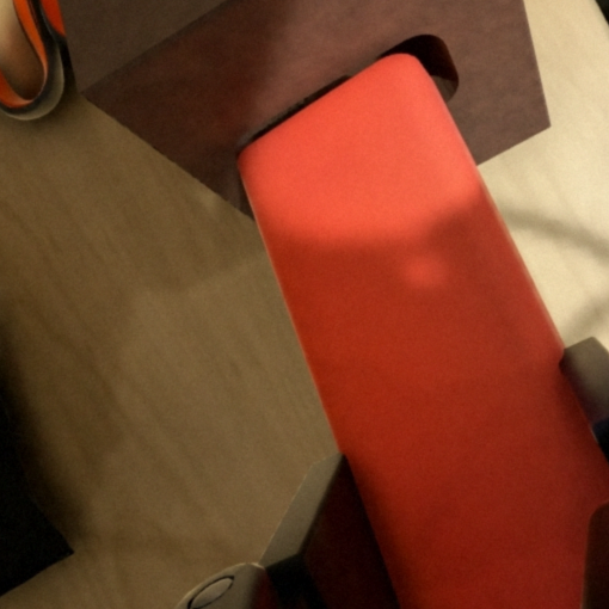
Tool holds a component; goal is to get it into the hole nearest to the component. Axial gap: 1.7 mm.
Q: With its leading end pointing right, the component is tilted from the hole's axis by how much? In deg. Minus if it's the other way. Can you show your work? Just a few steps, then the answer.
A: Leading end at (335, 125)
50 mm back along its center line: (428, 346)
If it were straight, that would be at (433, 345)
The difference has a component of 4.6 px left
At about 5.86 px/mm, that's 4.6 / 5.86 = 0.8 mm
Its back end leans asin(0.8 / 50) = 1° that way, so its leading end points right
So: +1
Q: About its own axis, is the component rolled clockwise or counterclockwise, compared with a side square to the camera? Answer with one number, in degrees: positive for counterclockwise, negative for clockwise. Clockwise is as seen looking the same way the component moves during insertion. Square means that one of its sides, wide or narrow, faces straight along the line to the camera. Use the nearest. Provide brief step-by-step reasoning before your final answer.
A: Across its leading end, its midline runs from (253, 178) to (425, 68)
Square to the camera, that would run from (241, 166) to (431, 84)
So it's rolled about 15° counterclockwise
So: +15
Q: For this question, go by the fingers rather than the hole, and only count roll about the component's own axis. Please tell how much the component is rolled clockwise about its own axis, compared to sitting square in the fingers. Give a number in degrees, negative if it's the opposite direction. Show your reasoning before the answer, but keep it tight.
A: Across its leading end, its midline runs from (253, 178) to (425, 68)
Square in the fingers, that would run from (246, 173) to (429, 75)
So it's rolled about 7° counterclockwise
So: -7
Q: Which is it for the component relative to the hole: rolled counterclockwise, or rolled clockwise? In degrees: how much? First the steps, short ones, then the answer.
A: Across its leading end, its midline runs from (253, 178) to (425, 68)
Matched to the hole, that would run from (248, 174) to (428, 74)
So it's rolled about 6° counterclockwise
So: counterclockwise, 6°
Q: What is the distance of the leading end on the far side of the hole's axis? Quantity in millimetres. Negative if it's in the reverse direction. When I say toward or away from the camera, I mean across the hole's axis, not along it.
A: -2.3
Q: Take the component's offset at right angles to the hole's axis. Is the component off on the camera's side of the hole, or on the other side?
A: the camera's side
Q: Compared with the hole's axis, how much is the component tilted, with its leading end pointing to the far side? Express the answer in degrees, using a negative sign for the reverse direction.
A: 0
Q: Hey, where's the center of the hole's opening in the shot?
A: (349, 119)
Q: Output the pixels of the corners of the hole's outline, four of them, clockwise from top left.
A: (220, 147), (436, 21), (466, 93), (279, 197)
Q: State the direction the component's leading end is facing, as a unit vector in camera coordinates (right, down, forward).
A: [-0.32, -0.83, 0.46]
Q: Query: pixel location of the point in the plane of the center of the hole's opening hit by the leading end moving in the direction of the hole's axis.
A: (332, 119)
